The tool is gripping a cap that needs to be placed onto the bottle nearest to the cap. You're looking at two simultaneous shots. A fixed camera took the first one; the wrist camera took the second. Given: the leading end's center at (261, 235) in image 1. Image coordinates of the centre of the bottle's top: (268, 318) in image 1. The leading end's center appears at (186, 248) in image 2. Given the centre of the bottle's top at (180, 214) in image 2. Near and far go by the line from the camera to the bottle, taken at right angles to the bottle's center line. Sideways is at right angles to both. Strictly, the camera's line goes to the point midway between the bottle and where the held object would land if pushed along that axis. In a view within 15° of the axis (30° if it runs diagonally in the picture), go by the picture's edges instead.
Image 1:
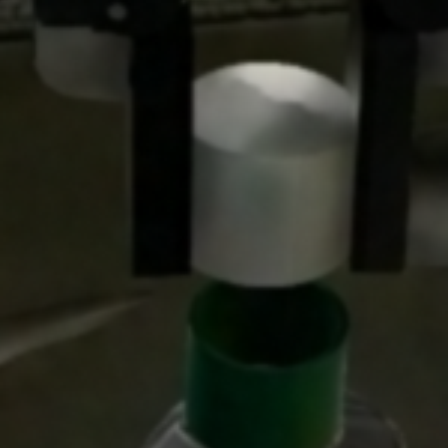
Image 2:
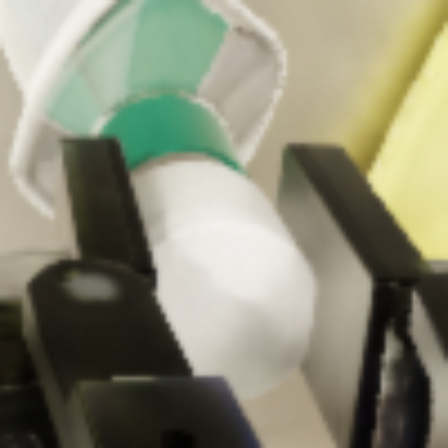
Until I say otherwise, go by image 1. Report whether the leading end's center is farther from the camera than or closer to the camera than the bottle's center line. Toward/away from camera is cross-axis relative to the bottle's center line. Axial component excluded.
farther
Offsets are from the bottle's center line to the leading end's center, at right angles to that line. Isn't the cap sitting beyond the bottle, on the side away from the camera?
Yes
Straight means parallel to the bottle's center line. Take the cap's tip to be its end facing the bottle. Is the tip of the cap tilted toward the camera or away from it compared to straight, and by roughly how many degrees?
Toward the camera, 6°
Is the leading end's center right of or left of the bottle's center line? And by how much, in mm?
left, 1.5 mm
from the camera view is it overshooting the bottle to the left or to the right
to the left
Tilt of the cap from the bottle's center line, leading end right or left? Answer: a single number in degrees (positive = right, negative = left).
0
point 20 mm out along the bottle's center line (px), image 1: (275, 197)
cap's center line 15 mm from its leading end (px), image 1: (267, 134)
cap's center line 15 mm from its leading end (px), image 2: (212, 302)
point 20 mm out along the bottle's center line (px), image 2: (208, 295)
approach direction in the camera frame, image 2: [0.00, -0.39, 0.92]
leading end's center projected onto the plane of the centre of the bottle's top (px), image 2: (171, 201)
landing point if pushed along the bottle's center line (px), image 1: (257, 309)
